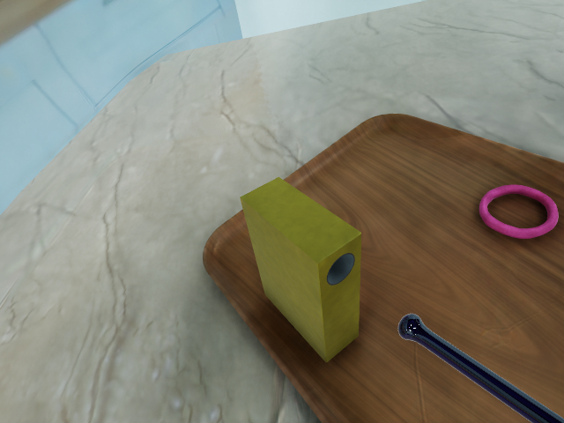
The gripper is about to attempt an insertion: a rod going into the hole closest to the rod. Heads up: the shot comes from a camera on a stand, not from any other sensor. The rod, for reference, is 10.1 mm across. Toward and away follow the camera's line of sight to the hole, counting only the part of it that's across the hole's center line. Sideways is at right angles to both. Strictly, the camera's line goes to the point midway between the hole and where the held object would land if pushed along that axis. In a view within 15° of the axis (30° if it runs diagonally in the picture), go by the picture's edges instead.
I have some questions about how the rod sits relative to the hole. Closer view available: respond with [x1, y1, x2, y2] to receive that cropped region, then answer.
[290, 173, 540, 423]
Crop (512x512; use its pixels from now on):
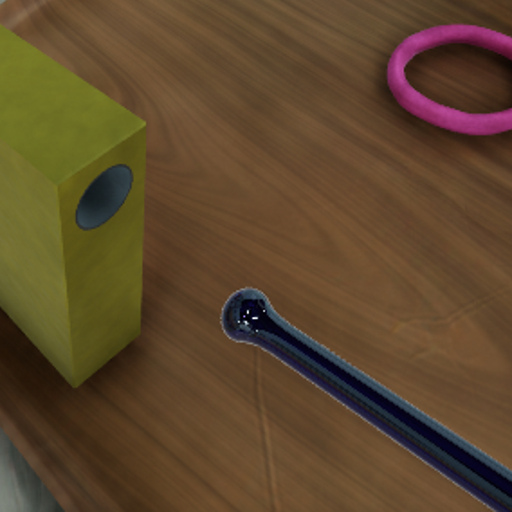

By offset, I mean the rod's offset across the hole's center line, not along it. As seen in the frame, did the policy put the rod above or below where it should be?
Below

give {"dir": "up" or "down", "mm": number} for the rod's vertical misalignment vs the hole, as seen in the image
{"dir": "down", "mm": 1}

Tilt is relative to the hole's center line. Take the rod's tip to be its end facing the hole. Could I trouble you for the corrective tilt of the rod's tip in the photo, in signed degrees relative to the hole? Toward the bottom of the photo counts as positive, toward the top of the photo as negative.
-5°

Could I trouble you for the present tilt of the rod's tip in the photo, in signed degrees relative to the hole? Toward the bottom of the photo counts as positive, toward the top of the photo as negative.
+5°

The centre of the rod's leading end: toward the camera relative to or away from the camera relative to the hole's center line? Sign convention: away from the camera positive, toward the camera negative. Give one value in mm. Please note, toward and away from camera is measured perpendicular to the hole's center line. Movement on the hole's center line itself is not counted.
9

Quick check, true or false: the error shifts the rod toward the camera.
False
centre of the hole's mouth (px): (104, 197)
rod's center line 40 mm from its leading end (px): (465, 464)
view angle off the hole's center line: 62°
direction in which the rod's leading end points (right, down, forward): [-0.64, -0.38, 0.66]
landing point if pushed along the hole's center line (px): (117, 212)
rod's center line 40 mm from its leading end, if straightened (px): (450, 485)
